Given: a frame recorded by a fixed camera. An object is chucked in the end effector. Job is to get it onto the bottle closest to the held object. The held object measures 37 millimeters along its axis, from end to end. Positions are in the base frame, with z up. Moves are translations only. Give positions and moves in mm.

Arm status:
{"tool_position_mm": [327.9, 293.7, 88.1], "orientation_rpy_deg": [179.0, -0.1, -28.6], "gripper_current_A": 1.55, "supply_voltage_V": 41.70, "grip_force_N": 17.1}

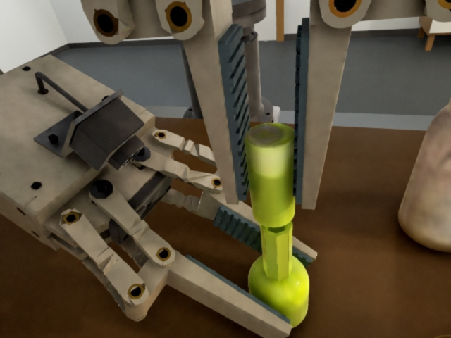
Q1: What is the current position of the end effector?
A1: [327.9, 293.7, 88.1]
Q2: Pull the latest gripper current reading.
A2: 1.55 A
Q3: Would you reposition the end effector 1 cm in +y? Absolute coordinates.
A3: [327.9, 303.7, 88.1]
